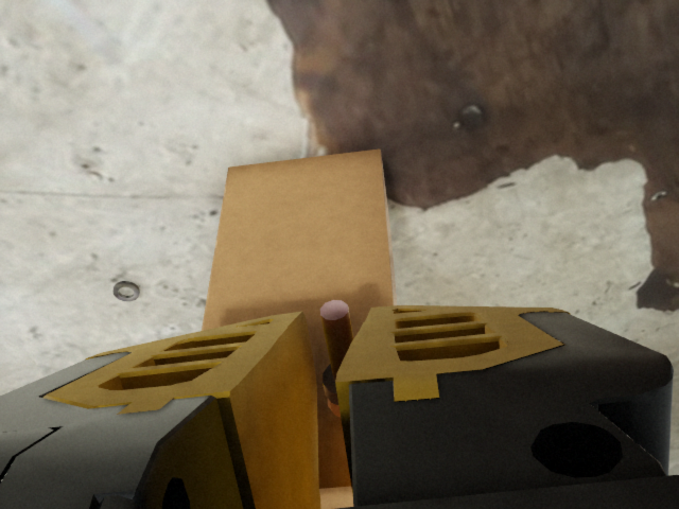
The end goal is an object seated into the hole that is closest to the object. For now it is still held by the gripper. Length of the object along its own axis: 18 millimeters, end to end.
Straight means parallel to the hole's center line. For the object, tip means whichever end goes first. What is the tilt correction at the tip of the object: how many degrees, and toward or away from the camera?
3° away from the camera
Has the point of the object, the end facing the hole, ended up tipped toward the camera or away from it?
Toward the camera
